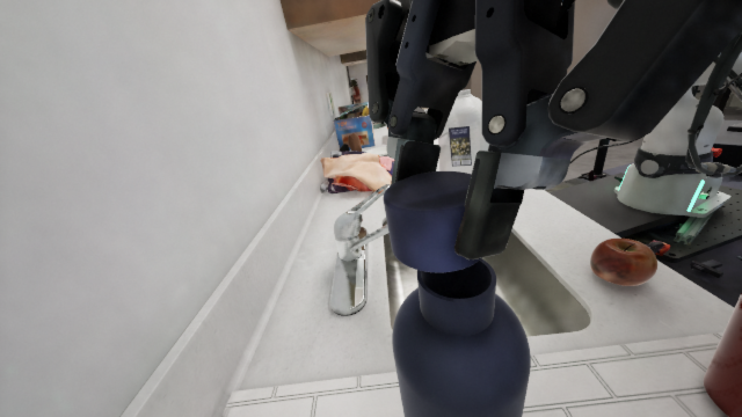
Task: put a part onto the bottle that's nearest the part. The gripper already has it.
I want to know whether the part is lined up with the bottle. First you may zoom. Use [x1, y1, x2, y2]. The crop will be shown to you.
[320, 140, 530, 350]
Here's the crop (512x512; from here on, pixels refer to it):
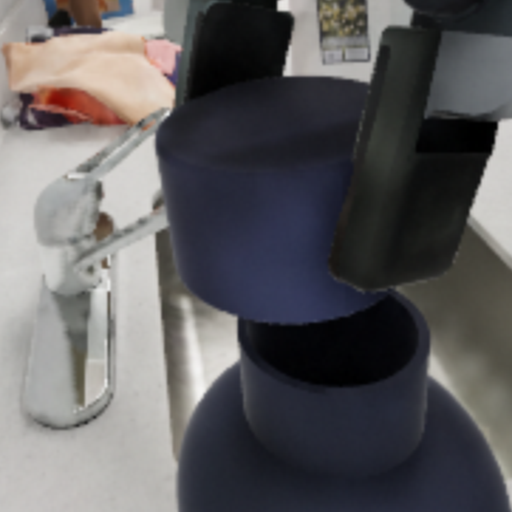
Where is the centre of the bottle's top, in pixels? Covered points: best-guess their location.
[329, 325]
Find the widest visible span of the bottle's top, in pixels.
195 px
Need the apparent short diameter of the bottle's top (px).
123 px
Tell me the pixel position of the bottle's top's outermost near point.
[334, 396]
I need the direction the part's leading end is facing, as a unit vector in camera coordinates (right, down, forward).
[0.18, 0.89, 0.43]
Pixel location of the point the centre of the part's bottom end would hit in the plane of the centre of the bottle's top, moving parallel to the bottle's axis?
[291, 329]
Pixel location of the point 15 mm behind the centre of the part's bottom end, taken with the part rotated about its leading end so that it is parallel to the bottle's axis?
[284, 180]
